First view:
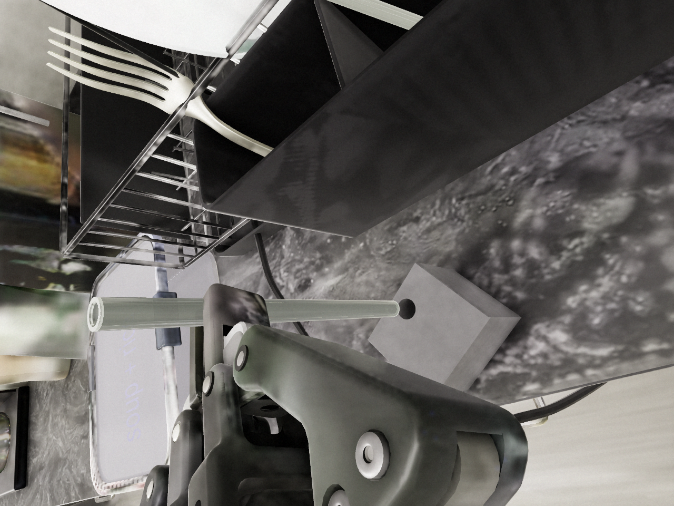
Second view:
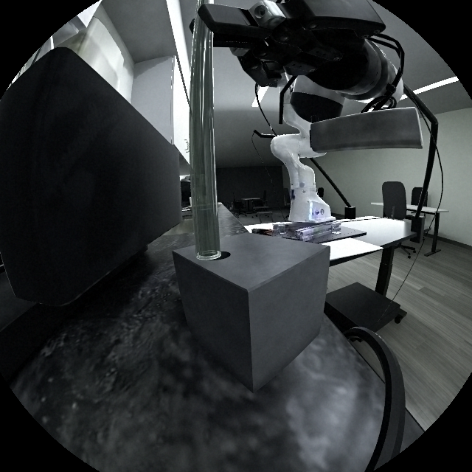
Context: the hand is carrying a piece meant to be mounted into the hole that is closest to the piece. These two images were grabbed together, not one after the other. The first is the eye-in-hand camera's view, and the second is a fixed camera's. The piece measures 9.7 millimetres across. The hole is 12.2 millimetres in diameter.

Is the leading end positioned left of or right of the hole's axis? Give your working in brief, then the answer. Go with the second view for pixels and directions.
Leading end at [208, 255], hole at [216, 255]
Gap along the axis ≈ 2.6 mm
Pushed straight in, it lands at [209, 262]
Its miss has a component of 7.9 px left
Scale that way ≈ 2.41 px/mm
Offset = 7.9 / 2.41 = 3.3 mm
=> Left
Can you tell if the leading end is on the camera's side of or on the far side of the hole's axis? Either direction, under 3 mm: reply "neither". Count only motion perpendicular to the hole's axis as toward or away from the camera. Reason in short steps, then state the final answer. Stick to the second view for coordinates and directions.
The second view: leading end at [208, 255], hole at [216, 255]
The first view: leading end at [392, 308], hole at [406, 308]
Let g be the gap along the axis, d the offset away from the second view's camera, and s the offset to the right in the second view
s ≈ -3.3 mm
In the second view it looks 0.2 mm out along the axis: 0.95 g + 0.3 d + 0.01 s = 0.2
In the first view it looks 8.2 mm out along the axis: 0.51 g - 0.78 d - 0.36 s = 8.2
Solving: g = 2.6 mm, d = -7.3 mm
=> Camera's side
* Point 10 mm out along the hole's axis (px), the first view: [397, 308]
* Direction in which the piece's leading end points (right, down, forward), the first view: [0.64, 0.10, 0.76]
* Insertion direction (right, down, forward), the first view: [0.65, 0.12, 0.75]
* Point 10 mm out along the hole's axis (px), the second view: [214, 232]
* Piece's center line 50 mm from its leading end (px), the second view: [201, 127]
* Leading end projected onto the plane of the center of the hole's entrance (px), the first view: [394, 308]
